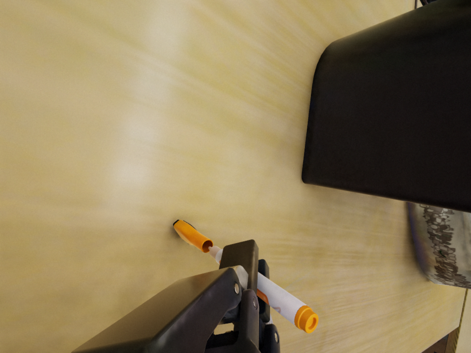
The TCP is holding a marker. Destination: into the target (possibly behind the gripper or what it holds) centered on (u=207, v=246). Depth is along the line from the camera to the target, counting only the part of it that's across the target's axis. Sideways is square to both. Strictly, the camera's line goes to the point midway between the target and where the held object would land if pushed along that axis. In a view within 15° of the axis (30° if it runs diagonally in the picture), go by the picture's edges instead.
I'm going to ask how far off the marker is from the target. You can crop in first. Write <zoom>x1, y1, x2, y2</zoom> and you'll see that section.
<zoom>140, 180, 240, 280</zoom>
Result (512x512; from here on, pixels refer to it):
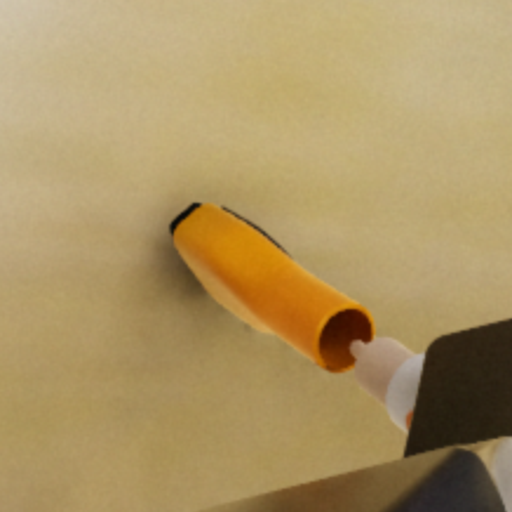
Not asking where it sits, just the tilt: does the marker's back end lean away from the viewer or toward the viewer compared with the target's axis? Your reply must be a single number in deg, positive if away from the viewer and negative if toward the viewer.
-1
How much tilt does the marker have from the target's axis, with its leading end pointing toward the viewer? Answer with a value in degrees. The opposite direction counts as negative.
-1
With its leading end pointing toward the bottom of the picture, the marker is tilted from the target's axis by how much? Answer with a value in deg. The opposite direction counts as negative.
-2
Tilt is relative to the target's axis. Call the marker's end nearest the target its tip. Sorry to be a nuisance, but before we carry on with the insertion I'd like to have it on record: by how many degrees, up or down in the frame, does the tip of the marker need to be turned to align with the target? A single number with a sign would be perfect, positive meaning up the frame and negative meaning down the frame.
-2°
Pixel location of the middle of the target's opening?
x=345, y=338
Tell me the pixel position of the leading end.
x=353, y=345
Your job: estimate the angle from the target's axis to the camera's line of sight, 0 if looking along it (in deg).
37 degrees
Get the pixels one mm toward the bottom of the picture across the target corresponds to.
7.2
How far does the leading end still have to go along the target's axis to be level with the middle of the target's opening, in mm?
2.2 mm
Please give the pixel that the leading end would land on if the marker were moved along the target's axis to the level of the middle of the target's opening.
x=345, y=340
